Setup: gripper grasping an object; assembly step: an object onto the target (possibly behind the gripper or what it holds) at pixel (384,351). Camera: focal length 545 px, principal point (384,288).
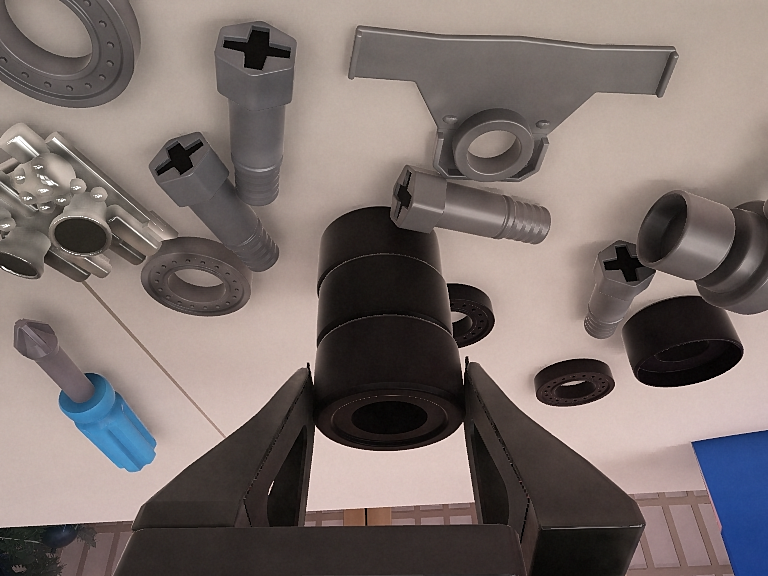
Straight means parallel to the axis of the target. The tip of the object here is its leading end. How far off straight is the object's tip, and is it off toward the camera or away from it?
2°, away from the camera
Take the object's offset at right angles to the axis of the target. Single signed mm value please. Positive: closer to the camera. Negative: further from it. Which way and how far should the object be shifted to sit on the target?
-3.7
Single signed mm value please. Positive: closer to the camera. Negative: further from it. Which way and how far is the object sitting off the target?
3.7
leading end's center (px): (387,354)
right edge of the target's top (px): (452,349)
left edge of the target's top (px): (317,353)
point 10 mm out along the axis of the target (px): (385,378)
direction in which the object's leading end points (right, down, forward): [-0.02, -0.78, 0.62]
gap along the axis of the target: 3.4 mm
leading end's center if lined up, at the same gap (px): (385,360)
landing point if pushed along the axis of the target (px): (387,345)
